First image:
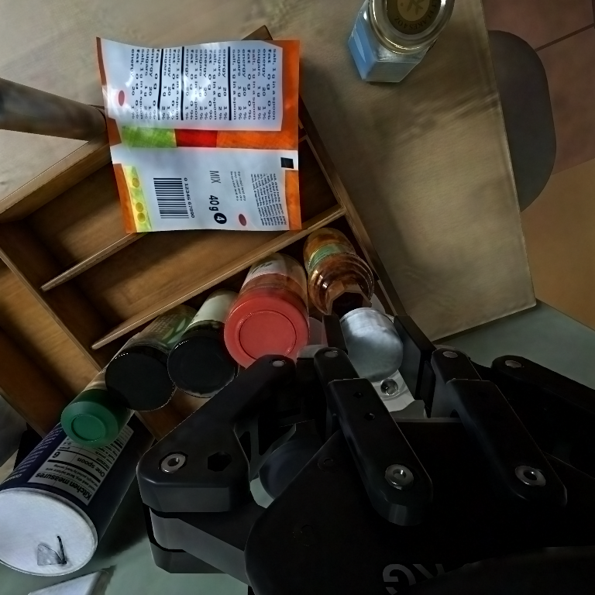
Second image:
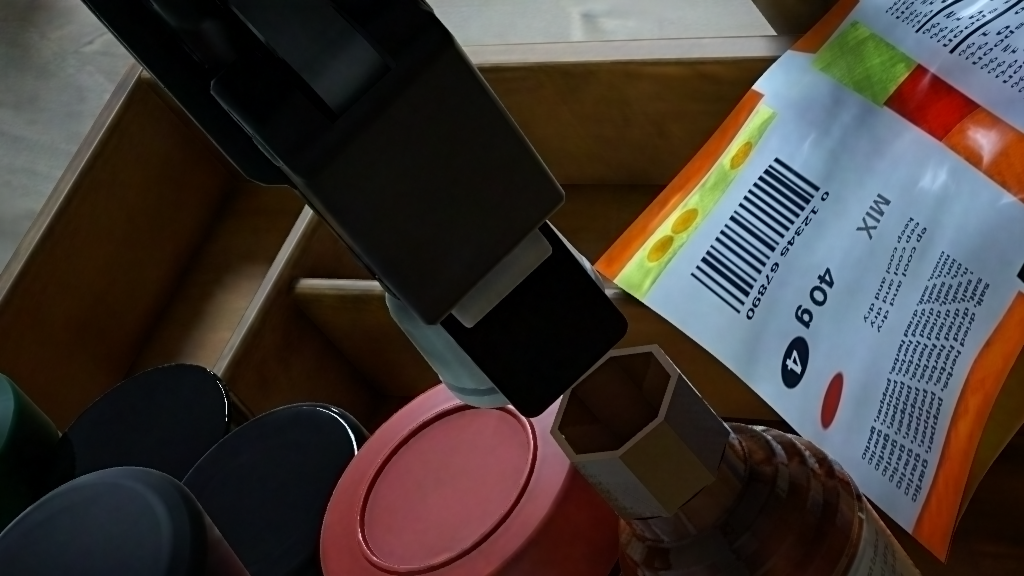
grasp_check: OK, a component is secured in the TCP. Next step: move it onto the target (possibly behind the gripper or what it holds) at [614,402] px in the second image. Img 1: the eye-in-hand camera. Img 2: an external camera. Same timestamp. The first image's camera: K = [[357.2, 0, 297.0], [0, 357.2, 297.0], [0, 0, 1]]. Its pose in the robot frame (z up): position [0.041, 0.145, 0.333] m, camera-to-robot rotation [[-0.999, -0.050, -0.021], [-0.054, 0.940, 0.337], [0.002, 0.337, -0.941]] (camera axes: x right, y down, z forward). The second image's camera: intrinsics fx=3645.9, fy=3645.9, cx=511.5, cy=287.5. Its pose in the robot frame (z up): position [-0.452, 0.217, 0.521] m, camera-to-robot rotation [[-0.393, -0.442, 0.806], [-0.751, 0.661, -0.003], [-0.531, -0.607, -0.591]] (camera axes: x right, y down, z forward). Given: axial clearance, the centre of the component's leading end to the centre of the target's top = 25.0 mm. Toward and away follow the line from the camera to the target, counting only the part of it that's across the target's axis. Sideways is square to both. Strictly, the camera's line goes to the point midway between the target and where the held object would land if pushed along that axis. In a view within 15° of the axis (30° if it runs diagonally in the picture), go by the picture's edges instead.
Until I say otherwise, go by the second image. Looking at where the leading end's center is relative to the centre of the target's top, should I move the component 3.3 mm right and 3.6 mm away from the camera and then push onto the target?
Yes. It's already straight, so go ahead.
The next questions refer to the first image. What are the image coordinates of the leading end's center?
(364, 335)
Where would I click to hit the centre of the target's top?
(350, 309)
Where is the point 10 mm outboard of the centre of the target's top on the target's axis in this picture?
(352, 316)
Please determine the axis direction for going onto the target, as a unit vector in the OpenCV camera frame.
[0.00, -0.34, 0.94]
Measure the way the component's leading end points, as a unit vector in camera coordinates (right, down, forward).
[0.00, -0.33, 0.95]
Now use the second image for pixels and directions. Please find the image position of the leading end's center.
(525, 333)
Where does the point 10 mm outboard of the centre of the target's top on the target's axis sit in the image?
(581, 365)
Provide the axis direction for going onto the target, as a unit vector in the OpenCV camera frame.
[0.53, 0.61, 0.59]
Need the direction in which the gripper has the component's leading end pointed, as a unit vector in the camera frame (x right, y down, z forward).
[0.52, 0.62, 0.59]
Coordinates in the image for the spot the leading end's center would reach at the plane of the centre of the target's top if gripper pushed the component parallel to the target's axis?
(608, 426)
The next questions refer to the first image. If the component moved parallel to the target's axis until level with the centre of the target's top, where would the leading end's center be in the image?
(356, 315)
